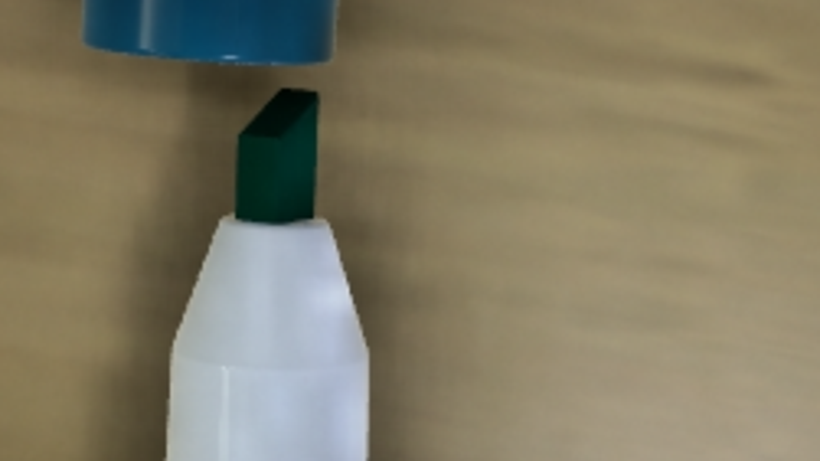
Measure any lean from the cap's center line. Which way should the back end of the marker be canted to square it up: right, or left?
It should be canted left.

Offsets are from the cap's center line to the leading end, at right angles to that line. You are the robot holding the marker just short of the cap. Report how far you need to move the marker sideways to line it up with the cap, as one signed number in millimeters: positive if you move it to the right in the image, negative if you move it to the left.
-4.8 mm

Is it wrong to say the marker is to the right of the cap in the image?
No
